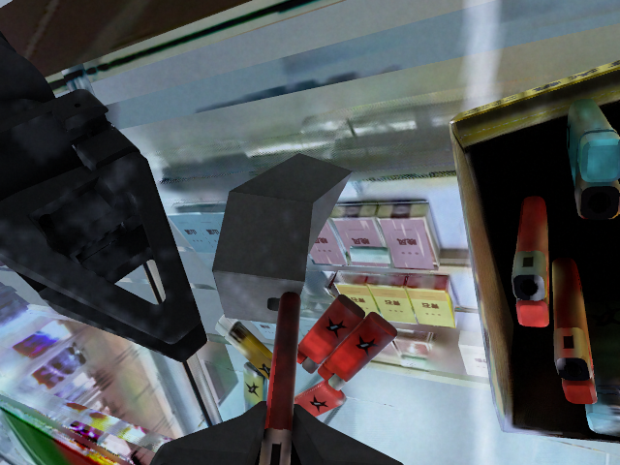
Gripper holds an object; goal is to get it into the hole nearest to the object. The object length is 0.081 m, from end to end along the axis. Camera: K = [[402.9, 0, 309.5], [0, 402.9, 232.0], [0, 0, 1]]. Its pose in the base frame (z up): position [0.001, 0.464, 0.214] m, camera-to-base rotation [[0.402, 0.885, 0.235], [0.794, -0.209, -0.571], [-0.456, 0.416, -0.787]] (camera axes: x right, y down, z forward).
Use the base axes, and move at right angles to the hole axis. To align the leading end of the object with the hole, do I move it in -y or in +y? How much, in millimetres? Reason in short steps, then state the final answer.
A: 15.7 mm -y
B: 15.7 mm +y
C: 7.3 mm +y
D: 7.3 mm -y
Move right ≈ -6.1 mm, along [0.52, 0.74, -0.43]
Move away from the camera ≈ 16.4 mm, along [0.57, -0.68, -0.47]
y: -6.1 × 0.74 + 16.4 × -0.68 = -15.7 mm
So: A
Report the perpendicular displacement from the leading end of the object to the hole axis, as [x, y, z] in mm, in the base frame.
[6.1, -15.6, -5.1]
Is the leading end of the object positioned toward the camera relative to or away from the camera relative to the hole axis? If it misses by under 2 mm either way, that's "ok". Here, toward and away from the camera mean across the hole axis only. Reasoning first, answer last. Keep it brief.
Leading end at (289, 306), hole at (277, 304)
Gap along the axis ≈ 5.1 mm
Pushed straight in, it lands at (290, 296)
Its miss has a component of 9.6 px toward the camera
Scale that way ≈ 0.59 px/mm
Offset = 9.6 / 0.59 = 16.3 mm
So: toward
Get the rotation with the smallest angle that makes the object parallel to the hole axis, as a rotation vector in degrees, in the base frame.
[13, 18, -11]
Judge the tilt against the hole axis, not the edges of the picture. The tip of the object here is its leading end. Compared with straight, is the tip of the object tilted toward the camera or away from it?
The tip is tilted 25° away from the camera.
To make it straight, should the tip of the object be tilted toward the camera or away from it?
The tip should be tilted 25° toward the camera.
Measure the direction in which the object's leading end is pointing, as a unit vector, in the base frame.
[-0.34, -0.29, -0.89]
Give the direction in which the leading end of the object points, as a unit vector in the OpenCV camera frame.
[0.04, -0.61, 0.79]
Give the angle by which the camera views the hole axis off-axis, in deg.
74 degrees
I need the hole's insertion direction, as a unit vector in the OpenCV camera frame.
[0.09, -0.89, 0.45]
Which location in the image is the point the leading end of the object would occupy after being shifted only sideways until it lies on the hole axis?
(276, 314)
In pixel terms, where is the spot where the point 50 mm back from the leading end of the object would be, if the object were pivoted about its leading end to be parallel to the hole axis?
(275, 420)
